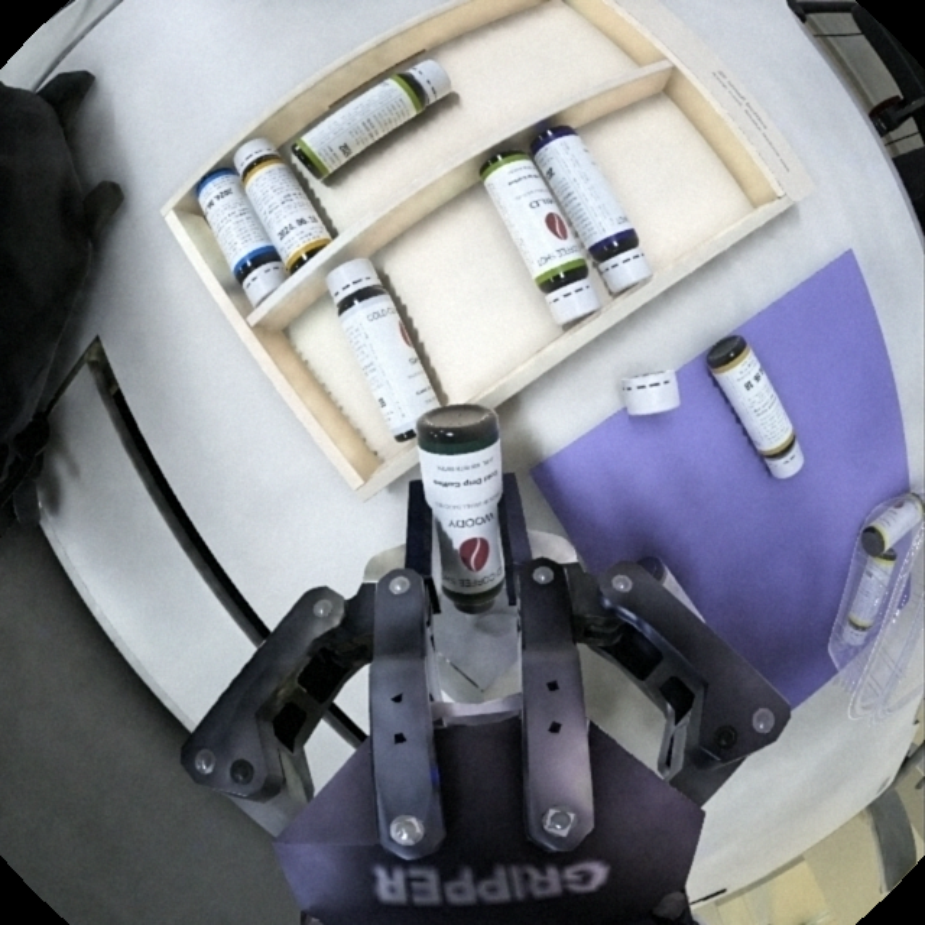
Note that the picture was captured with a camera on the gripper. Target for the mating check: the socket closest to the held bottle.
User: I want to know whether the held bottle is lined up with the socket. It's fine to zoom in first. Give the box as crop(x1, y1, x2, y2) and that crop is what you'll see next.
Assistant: crop(220, 310, 660, 750)
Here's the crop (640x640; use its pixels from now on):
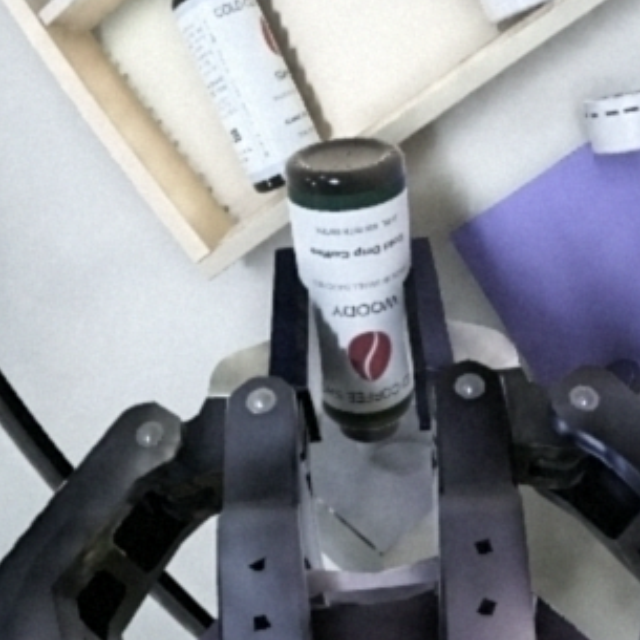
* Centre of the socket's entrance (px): (401, 435)
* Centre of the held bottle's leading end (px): (369, 419)
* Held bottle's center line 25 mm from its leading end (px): (361, 341)
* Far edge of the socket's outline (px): (397, 403)
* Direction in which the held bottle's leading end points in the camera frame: [0.09, 0.90, 0.43]

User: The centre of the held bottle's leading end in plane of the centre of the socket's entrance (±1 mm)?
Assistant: No
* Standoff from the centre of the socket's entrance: 13 mm
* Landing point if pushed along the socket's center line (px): (373, 452)
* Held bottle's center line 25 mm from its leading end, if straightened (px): (360, 345)

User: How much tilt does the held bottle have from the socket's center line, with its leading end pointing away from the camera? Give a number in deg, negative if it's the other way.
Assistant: -3.3

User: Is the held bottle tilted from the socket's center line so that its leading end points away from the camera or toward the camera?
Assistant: Toward

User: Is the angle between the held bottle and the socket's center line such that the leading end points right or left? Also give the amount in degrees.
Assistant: Left, 0.8°

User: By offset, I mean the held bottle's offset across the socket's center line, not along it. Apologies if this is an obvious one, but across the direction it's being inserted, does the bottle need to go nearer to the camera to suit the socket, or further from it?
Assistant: further

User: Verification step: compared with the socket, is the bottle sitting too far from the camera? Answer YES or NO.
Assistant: NO
